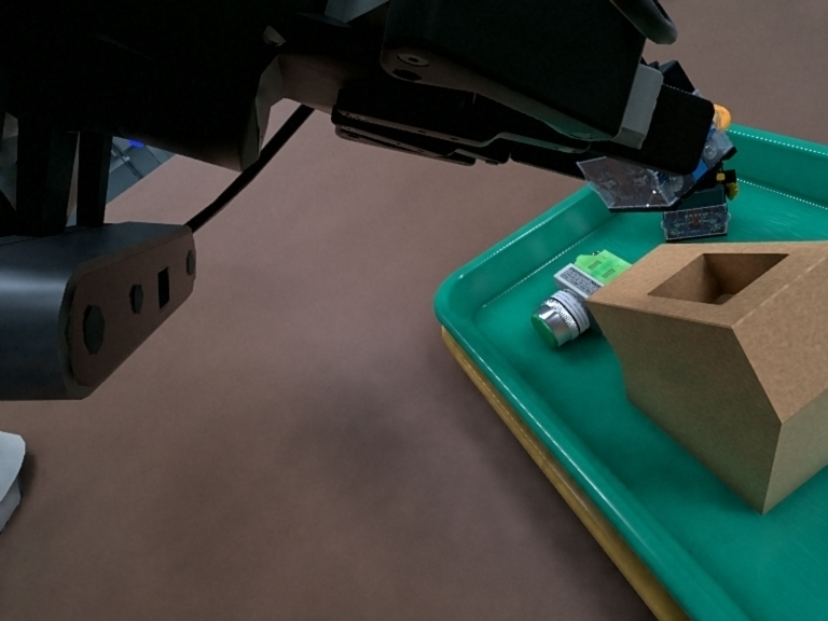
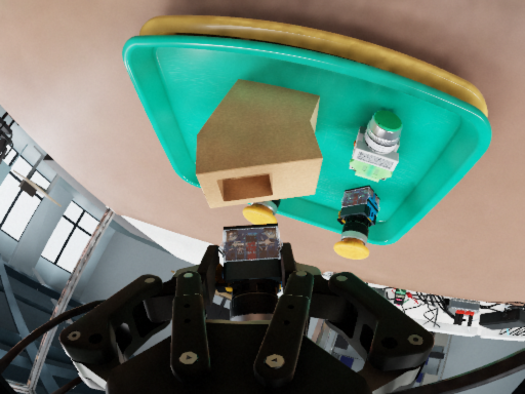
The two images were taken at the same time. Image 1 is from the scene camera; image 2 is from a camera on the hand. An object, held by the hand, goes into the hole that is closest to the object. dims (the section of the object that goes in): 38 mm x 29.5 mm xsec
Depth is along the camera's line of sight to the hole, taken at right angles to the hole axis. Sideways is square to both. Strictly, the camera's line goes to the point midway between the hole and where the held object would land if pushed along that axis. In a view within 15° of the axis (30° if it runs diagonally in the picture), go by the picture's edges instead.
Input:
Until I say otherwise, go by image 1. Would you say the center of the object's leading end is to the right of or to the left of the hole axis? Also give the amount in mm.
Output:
Right, 1.3 mm
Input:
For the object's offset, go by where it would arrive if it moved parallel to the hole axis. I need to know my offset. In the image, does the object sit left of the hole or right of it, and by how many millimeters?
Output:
Right of it, 1.3 mm
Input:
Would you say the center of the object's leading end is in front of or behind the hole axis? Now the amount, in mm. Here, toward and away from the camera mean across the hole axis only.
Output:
Behind, 0.9 mm
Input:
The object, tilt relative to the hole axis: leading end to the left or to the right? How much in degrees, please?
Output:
Right, 5 degrees
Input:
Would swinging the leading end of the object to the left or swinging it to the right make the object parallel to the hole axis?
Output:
Left
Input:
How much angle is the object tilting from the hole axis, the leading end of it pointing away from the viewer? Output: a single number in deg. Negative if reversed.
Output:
8
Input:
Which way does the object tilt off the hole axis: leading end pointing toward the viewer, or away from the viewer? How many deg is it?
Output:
Away, 8 degrees
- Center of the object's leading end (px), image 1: (668, 185)
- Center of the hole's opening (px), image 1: (711, 276)
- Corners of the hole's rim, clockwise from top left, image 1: (645, 295), (703, 252), (791, 253), (721, 305)
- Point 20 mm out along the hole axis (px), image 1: (687, 230)
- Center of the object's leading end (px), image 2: (252, 236)
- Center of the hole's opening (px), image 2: (246, 188)
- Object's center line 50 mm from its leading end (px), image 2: (255, 308)
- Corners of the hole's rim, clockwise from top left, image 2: (216, 179), (272, 172), (272, 195), (223, 201)
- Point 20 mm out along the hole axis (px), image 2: (249, 211)
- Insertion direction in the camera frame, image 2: [-0.13, -0.85, 0.52]
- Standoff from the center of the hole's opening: 38.1 mm
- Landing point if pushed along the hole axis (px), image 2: (246, 189)
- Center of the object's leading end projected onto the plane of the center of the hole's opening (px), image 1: (714, 274)
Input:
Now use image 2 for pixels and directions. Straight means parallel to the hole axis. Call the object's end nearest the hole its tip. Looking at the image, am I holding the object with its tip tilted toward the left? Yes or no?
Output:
No
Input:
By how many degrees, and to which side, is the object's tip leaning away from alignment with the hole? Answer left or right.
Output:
4 degrees, right
